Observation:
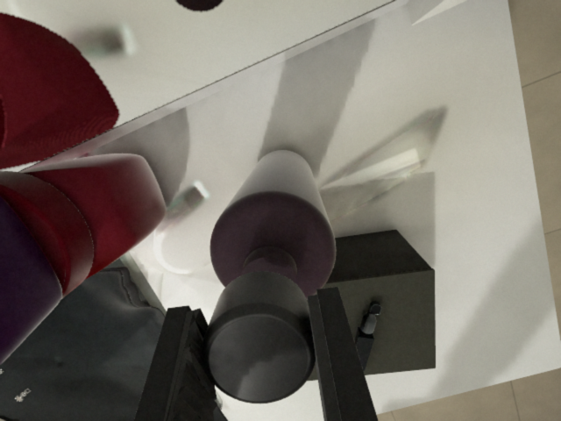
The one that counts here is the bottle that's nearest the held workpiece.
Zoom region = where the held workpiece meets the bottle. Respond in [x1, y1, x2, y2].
[150, 200, 340, 390]
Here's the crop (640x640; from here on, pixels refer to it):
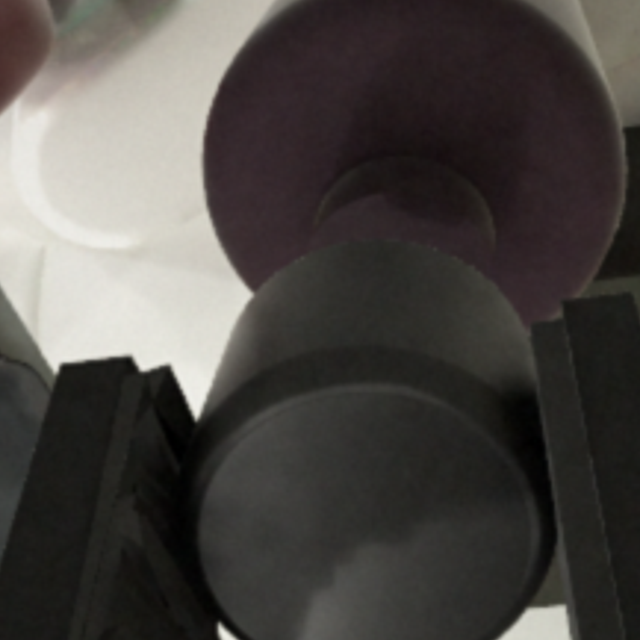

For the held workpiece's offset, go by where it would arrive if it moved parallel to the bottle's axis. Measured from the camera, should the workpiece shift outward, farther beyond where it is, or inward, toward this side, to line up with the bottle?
Outward

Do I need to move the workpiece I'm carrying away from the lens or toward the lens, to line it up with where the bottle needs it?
I need to move it away from the lens.

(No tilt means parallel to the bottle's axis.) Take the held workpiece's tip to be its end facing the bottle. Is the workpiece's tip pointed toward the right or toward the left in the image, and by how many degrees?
Toward the left, 2°

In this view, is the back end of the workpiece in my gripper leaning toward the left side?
No

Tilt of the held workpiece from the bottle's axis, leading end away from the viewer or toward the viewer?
away

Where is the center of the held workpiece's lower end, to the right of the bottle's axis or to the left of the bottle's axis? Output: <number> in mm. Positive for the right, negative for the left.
-1

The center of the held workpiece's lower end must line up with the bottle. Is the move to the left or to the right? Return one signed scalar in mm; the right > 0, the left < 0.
+1

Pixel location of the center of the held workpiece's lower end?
[379, 381]

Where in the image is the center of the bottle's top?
[398, 279]

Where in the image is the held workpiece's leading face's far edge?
[361, 513]

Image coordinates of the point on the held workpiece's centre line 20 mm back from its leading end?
[367, 511]

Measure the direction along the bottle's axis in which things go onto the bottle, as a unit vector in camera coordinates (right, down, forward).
[0.04, -0.31, 0.95]

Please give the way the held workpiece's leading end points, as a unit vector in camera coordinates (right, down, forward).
[-0.01, -0.23, 0.97]

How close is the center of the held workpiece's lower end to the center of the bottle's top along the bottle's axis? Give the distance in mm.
25 mm

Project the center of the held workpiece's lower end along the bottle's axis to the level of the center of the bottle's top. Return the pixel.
[397, 258]

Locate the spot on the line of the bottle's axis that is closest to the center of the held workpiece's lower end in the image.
[381, 405]
